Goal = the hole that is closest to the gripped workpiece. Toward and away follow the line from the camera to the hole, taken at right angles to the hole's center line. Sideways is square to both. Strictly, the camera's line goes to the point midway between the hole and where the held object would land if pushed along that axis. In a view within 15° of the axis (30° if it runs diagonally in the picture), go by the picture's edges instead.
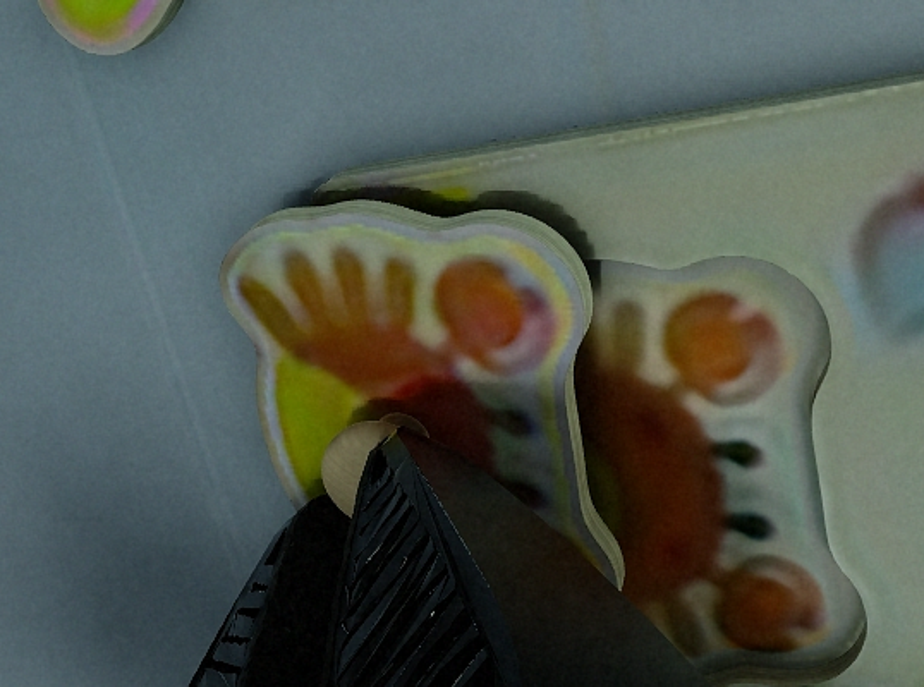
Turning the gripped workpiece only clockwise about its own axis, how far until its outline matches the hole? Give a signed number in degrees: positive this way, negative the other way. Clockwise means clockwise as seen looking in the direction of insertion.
-5
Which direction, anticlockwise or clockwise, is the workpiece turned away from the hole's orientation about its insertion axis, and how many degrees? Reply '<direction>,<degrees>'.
clockwise,5
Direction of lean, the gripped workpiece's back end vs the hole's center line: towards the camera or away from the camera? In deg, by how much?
6° away
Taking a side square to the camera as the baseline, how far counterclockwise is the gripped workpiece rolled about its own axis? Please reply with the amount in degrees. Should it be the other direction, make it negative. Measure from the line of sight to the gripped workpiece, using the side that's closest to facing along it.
35
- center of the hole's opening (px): (657, 492)
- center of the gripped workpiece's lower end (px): (432, 428)
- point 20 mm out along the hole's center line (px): (629, 585)
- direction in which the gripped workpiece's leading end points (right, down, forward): [0.32, -0.48, 0.82]
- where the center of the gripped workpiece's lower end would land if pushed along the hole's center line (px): (446, 408)
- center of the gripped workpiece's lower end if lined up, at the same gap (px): (650, 515)
